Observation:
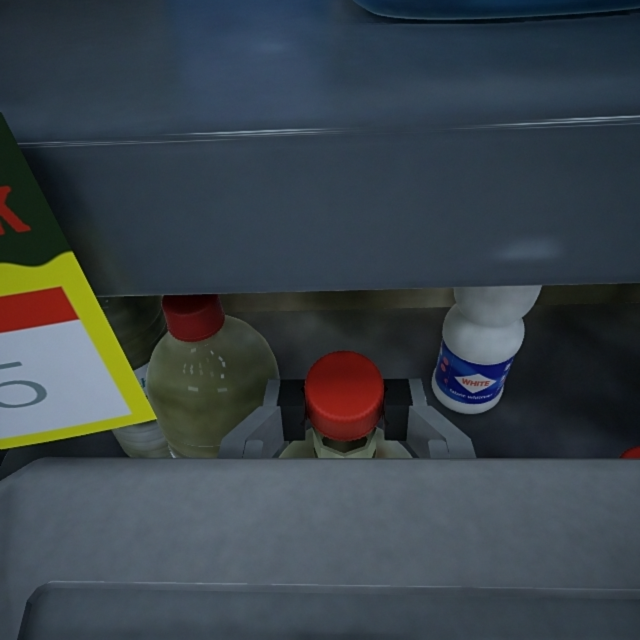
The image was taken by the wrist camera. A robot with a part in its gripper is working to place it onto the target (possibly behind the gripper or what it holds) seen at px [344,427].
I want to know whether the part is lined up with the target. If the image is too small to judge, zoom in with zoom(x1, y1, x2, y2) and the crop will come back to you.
zoom(280, 340, 430, 490)
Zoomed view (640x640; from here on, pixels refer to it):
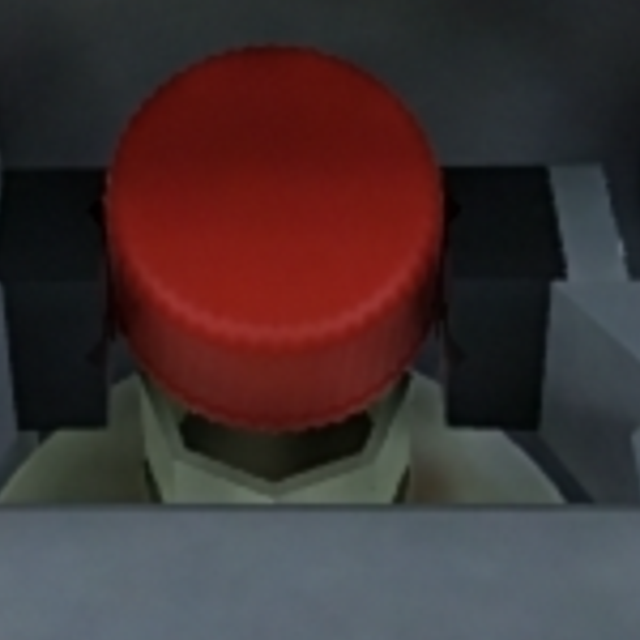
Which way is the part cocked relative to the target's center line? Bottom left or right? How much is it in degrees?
0°
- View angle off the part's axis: 23°
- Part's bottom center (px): (274, 272)
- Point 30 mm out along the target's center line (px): (273, 173)
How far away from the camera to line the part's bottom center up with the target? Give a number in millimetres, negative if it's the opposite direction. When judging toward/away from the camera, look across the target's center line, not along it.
-6.7
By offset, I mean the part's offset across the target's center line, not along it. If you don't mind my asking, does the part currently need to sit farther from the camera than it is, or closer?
closer
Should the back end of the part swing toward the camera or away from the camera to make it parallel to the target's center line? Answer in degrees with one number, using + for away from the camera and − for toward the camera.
+13
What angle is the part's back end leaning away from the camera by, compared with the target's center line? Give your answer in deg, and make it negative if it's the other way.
-13
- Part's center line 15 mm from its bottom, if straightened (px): (272, 171)
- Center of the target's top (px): (276, 374)
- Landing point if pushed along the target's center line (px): (274, 314)
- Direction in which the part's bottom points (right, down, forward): [0.05, 0.54, 0.84]
